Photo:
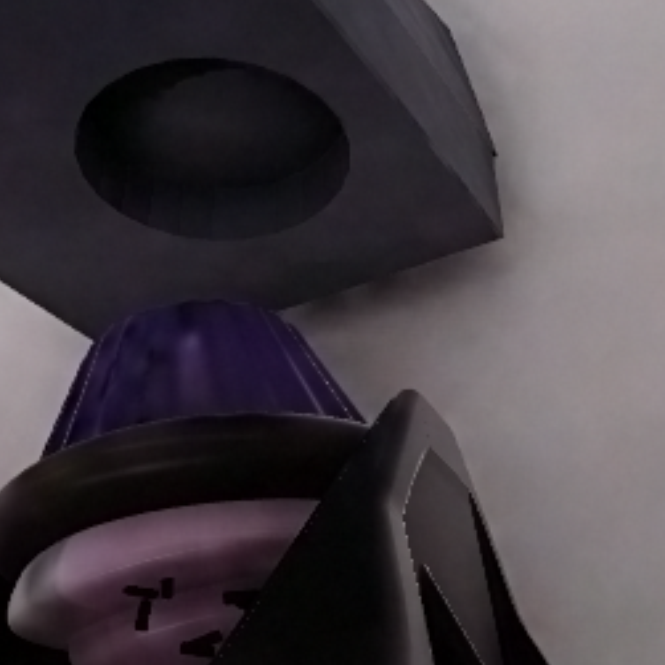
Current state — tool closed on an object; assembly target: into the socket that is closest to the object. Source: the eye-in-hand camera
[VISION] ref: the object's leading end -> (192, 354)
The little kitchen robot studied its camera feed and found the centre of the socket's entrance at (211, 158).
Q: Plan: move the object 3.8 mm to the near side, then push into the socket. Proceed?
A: No. Swing the object's back end 10 deg left, pivoting on its leading end. Then make that move, and guide it straight in.
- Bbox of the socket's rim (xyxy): [74, 57, 349, 240]
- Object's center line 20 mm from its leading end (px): (209, 493)
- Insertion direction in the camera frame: [0.07, -0.85, 0.52]
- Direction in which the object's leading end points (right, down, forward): [-0.11, -0.84, 0.53]
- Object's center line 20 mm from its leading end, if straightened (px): (180, 494)
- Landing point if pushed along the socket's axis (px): (208, 174)
